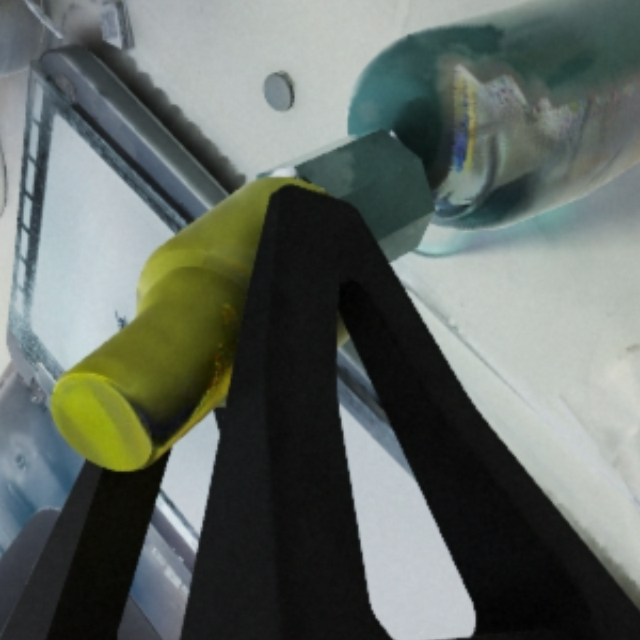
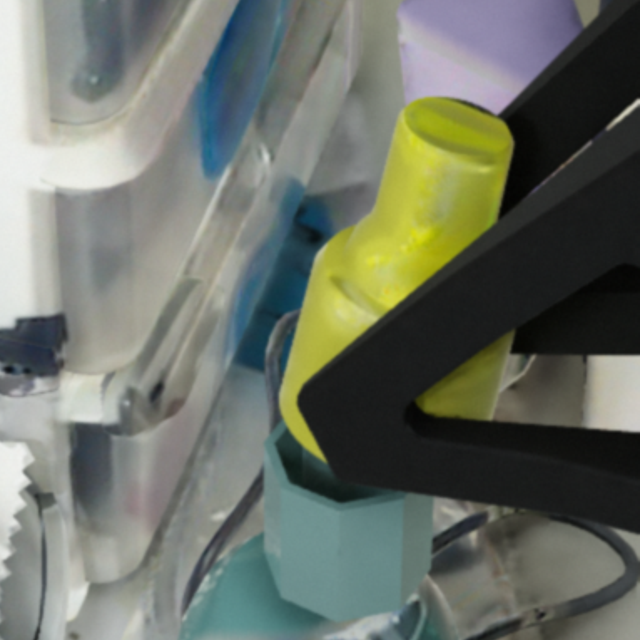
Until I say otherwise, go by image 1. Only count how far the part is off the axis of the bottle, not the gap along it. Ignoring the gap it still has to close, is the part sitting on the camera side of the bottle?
Yes
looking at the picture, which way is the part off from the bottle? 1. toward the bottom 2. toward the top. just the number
1
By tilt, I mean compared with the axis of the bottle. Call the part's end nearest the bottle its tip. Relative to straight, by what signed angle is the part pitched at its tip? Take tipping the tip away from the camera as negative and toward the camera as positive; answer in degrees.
-10.8°
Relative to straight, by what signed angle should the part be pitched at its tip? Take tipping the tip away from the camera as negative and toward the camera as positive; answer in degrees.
+10.8°
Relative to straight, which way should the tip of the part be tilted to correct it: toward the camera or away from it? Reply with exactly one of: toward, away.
toward
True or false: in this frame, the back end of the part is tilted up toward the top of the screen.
False
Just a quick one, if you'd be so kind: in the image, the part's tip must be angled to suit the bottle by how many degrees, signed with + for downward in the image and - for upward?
+8.5°
